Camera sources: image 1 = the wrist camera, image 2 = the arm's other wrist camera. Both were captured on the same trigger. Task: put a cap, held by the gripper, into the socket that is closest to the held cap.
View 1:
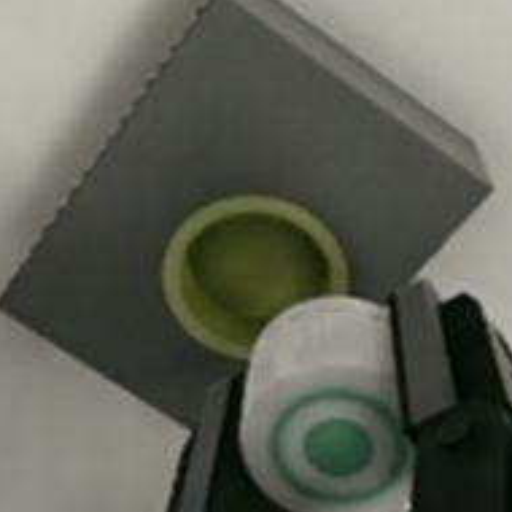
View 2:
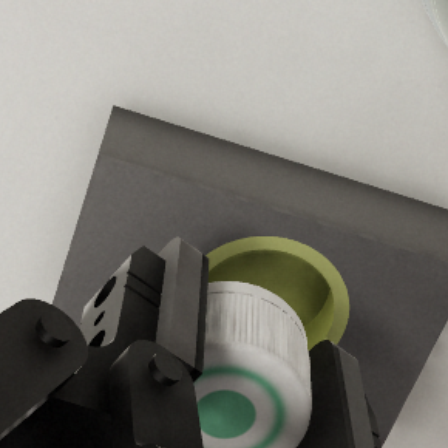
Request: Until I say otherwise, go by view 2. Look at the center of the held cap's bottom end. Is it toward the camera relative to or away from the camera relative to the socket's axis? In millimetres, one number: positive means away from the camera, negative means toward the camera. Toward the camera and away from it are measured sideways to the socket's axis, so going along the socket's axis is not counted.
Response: -16

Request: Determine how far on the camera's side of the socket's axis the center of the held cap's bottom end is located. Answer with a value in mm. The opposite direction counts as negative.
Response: +16
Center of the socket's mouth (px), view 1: (254, 281)
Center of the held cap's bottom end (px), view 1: (337, 373)
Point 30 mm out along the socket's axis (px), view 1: (241, 363)
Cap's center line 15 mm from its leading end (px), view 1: (337, 429)
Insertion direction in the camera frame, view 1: [0.08, -0.35, 0.93]
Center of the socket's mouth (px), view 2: (263, 310)
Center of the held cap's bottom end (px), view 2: (228, 346)
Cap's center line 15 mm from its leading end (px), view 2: (225, 397)
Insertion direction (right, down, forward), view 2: [-0.01, -0.44, 0.90]
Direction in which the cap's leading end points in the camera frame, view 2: [0.00, -0.45, 0.89]
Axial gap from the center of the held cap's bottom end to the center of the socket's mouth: 35 mm
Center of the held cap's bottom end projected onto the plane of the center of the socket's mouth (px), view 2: (230, 251)
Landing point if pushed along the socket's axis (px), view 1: (336, 273)

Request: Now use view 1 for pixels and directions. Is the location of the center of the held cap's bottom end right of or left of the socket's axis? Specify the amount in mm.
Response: Right, 17 mm
